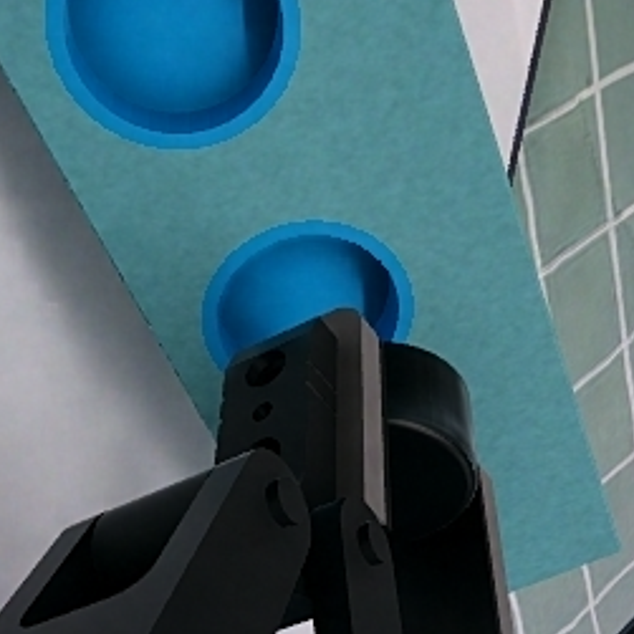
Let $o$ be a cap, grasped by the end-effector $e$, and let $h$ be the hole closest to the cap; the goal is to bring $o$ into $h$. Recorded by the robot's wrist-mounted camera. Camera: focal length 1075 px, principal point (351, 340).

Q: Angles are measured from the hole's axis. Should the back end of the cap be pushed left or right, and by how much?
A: Right, 10°

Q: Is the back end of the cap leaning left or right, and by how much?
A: Left, 10°

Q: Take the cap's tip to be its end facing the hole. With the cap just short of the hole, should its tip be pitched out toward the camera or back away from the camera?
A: Back away from the camera

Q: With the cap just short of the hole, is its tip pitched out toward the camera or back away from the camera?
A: Out toward the camera

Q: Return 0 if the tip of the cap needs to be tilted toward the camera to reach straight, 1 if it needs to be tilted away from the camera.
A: 1

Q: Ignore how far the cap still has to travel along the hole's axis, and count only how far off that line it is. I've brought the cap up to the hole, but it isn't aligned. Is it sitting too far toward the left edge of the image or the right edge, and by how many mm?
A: The right edge, 6.9 mm

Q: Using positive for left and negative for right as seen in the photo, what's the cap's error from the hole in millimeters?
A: -6.9 mm

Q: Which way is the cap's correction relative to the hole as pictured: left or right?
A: Left
